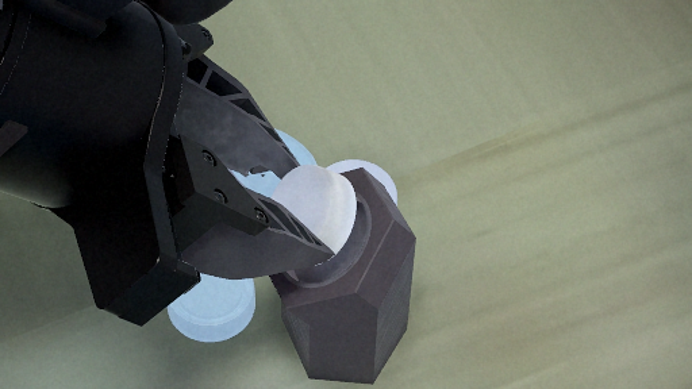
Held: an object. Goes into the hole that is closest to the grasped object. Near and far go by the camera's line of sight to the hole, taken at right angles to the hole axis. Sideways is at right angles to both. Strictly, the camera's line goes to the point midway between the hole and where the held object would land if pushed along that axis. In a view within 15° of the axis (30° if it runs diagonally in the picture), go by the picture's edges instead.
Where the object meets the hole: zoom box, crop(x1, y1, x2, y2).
crop(230, 90, 450, 310)
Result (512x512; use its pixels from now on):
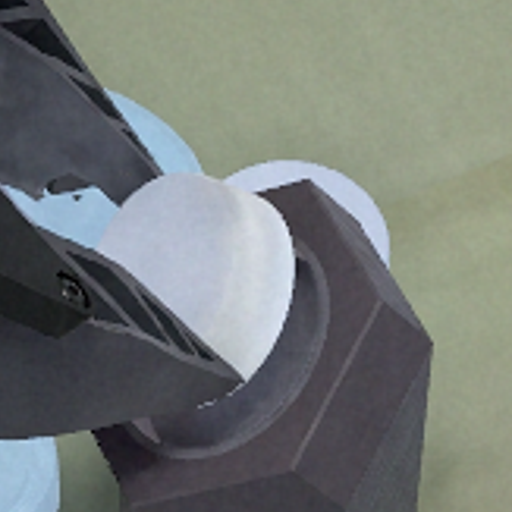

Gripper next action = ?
Tilt the object's rear end 13° toward the top of the picture and 6° nearer to the camera, pivoting on its leading end. Shift the object 4.4 mm toward the bottom of the picture. Then slide it straight in.
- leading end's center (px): (216, 300)
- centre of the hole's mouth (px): (218, 339)
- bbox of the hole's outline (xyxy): [118, 232, 320, 449]
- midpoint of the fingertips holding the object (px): (203, 301)
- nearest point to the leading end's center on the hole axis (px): (199, 325)
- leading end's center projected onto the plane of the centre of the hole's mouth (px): (235, 314)
